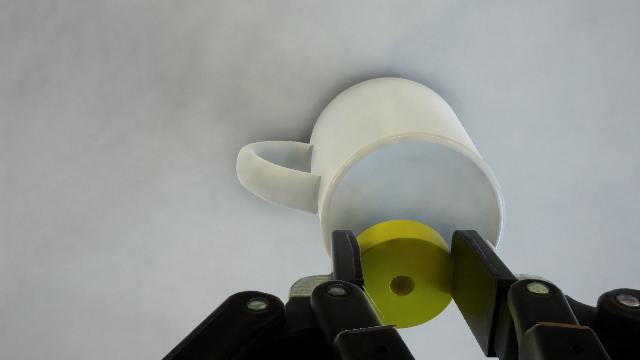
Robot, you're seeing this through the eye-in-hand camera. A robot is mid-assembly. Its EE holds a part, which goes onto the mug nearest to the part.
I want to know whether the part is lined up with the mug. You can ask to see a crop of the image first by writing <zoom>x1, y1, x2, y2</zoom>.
<zoom>270, 30, 600, 360</zoom>
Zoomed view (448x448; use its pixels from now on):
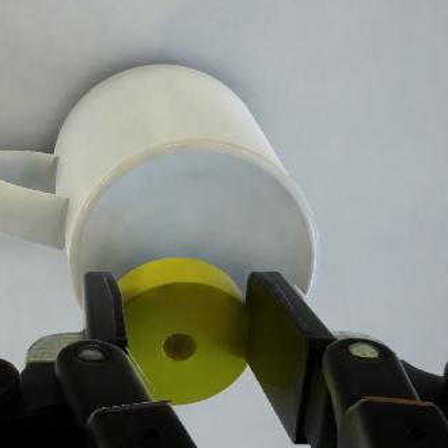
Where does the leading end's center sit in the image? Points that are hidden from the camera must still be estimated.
x=171, y=319
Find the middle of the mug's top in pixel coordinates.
x=193, y=262
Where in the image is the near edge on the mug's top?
x=164, y=167
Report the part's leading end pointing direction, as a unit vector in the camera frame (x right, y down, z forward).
[-0.03, -0.45, 0.89]
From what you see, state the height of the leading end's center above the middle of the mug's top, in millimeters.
10
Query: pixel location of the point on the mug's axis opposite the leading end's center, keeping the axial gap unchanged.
x=199, y=276
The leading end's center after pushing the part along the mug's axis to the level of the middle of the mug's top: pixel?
x=167, y=303
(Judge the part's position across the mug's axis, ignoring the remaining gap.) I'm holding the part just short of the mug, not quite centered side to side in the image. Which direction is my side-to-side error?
Leftward.
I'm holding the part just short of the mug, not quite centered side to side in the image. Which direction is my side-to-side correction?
Rightward.
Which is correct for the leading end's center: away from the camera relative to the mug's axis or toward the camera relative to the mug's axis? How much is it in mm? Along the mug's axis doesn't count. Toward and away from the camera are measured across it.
9 mm away
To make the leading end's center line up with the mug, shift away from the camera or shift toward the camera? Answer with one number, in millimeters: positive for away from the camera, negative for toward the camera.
-9
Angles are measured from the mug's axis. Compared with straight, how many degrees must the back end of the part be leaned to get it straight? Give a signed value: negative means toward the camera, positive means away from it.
-11.3°
